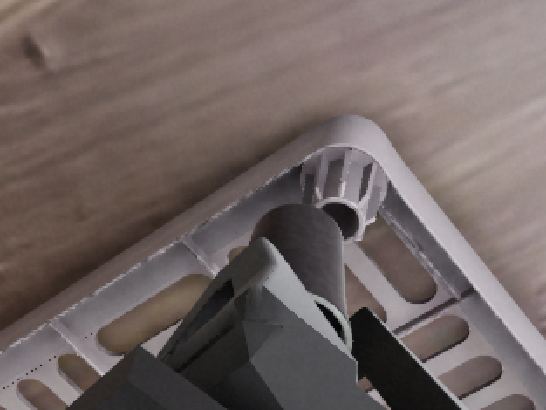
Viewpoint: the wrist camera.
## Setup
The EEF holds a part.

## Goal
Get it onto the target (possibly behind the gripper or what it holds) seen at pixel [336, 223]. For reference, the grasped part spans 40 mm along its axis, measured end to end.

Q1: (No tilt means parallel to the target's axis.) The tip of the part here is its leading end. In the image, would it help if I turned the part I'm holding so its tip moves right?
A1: Yes
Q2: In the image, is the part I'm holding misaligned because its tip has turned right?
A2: No
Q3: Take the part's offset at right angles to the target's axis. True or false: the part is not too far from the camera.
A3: False
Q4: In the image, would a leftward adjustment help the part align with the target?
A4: No
